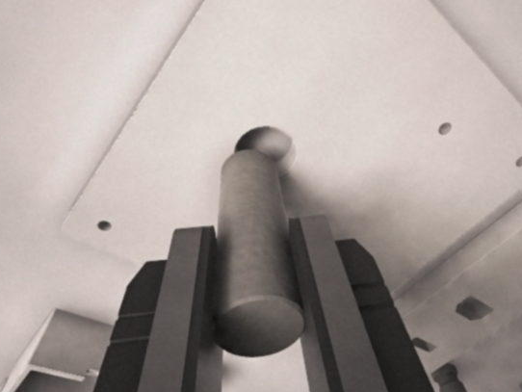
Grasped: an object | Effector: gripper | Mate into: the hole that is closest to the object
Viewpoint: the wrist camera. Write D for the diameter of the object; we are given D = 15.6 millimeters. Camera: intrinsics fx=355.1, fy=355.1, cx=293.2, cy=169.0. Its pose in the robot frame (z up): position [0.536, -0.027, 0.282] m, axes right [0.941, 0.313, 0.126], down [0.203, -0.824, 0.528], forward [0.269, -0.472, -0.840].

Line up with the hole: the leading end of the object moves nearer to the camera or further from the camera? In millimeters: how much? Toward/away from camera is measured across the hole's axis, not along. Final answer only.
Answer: Nearer, 5.3 mm
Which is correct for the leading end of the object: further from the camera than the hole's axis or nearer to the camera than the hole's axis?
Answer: Further
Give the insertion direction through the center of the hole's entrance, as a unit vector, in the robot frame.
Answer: [0.00, 0.00, -1.00]
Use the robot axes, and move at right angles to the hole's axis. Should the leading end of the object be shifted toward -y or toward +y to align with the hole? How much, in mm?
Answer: +y, 6.6 mm
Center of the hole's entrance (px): (265, 155)
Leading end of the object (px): (249, 173)
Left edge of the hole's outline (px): (234, 157)
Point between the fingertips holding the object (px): (256, 281)
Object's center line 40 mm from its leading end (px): (256, 286)
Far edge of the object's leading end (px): (251, 196)
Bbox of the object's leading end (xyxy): [220, 148, 276, 196]
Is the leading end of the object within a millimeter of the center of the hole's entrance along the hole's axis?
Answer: Yes
